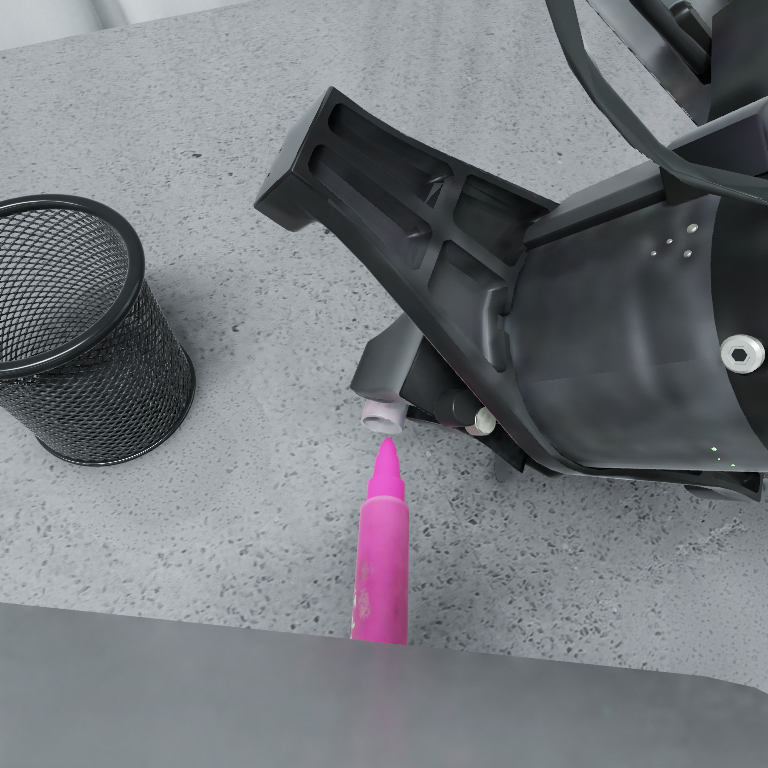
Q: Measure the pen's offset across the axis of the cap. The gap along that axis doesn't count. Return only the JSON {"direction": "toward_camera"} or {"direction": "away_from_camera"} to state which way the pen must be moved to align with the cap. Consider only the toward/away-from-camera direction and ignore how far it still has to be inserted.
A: {"direction": "away_from_camera"}
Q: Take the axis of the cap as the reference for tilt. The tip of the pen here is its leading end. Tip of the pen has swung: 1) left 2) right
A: 1
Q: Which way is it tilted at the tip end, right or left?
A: left
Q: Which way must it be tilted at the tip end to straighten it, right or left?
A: right
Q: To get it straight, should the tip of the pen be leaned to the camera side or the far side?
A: Lean it 13° to the camera side.
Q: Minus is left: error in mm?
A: 3.6 mm
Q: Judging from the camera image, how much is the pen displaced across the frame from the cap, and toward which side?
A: 3.6 mm toward the right
